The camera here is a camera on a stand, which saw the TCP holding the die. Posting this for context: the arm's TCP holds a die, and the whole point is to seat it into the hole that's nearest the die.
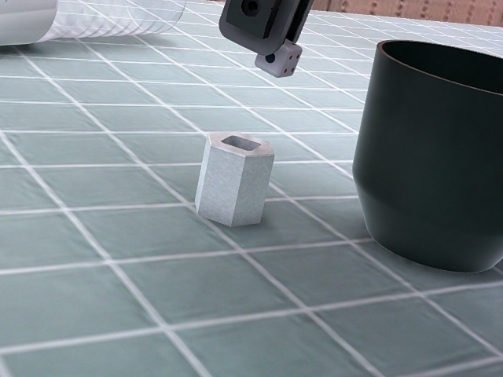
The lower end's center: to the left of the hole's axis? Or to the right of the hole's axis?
Right
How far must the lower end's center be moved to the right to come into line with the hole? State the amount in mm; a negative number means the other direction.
-6
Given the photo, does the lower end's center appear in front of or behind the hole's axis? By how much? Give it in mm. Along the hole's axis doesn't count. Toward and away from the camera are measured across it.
In front, 3 mm
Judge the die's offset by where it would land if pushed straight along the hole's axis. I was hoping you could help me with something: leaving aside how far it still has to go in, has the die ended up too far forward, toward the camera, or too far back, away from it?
forward
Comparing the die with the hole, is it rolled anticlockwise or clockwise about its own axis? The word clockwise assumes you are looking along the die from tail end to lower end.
Clockwise
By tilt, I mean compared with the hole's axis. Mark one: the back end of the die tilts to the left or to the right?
right
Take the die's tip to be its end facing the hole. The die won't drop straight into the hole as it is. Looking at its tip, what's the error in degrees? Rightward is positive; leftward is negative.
-9°
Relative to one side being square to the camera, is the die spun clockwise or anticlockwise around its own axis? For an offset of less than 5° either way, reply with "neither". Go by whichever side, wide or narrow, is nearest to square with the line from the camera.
Clockwise
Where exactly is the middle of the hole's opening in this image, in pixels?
(241,143)
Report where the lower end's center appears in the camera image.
(272,71)
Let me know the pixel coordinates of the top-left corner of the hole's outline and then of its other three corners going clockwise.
(219,141), (232,134), (262,144), (250,151)
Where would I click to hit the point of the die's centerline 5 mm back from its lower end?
(277,58)
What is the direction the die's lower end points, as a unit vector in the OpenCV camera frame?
[-0.34, 0.85, 0.40]
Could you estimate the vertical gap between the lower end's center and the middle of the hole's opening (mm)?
29 mm
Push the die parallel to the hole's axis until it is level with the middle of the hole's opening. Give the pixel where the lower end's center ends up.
(256,148)
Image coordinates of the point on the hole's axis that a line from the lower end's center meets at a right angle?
(257,66)
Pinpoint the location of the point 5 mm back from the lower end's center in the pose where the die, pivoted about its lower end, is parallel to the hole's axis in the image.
(275,57)
